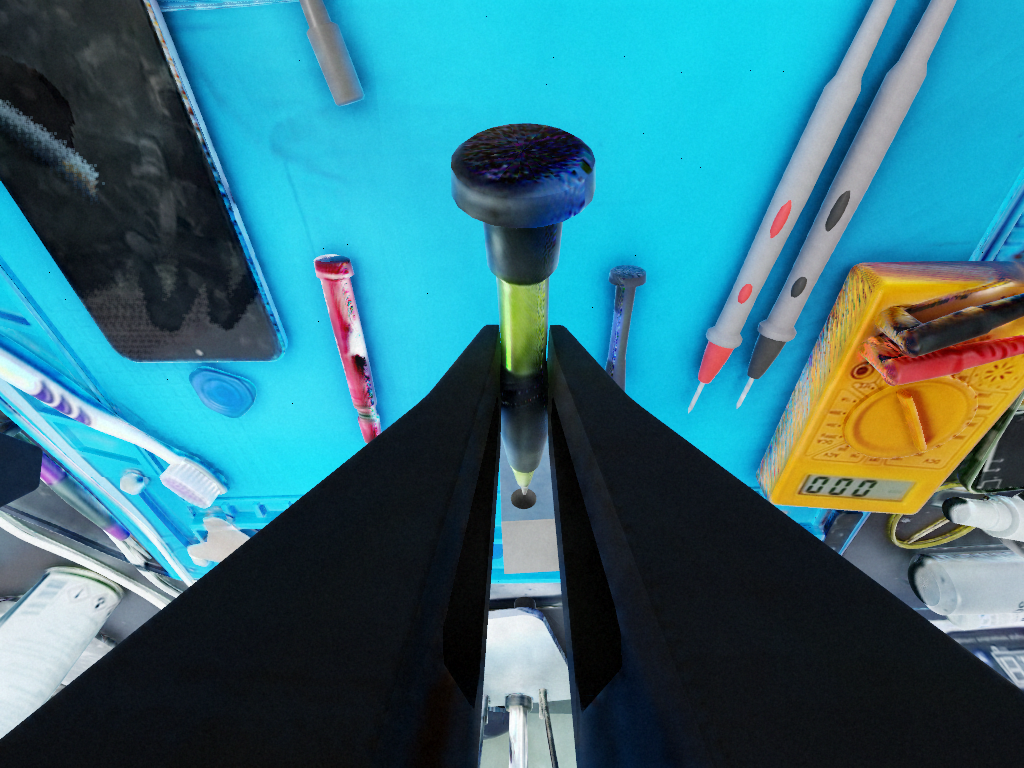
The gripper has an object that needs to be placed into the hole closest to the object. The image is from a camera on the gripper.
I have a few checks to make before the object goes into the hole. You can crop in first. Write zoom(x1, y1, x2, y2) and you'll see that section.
zoom(440, 390, 590, 540)
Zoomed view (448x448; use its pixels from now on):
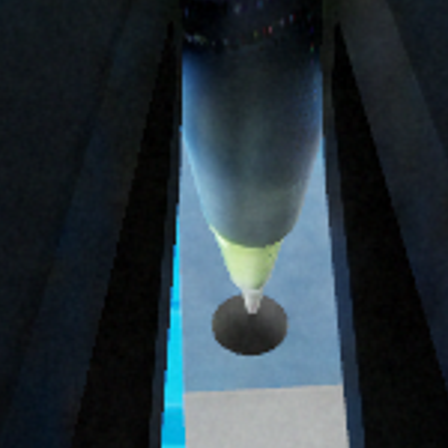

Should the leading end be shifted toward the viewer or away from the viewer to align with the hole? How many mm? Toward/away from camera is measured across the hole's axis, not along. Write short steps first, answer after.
Leading end at x=252, y=308, hole at x=250, y=323
Gap along the axis ≈ 3.1 mm
Pushed straight in, it lands at x=252, y=326
Its miss has a component of 2.8 px toward the viewer
Scale that way ≈ 7.06 px/mm
Offset = 2.8 / 7.06 = 0.4 mm
So: 0.4 mm away

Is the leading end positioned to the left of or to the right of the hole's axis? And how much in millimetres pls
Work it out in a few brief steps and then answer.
Leading end at x=252, y=308, hole at x=250, y=323
Gap along the axis ≈ 3.1 mm
Pushed straight in, it lands at x=252, y=326
Its miss has a component of 2.7 px to the right
Scale that way ≈ 8.83 px/mm
Offset = 2.7 / 8.83 = 0.3 mm
So: 0.3 mm right

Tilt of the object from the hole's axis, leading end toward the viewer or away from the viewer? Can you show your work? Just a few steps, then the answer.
If it were straight, the object would be seen about 40° from end-on
It's seen about 21° from end-on
Its back end leans 40 - 21 = 19° toward the viewer, so its leading end points away from the viewer
So: Away

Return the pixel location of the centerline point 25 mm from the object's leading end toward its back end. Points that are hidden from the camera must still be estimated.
x=251, y=212

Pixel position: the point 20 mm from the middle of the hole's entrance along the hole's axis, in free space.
x=248, y=197

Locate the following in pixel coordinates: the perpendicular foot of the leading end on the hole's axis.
x=249, y=305

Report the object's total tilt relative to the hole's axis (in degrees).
20
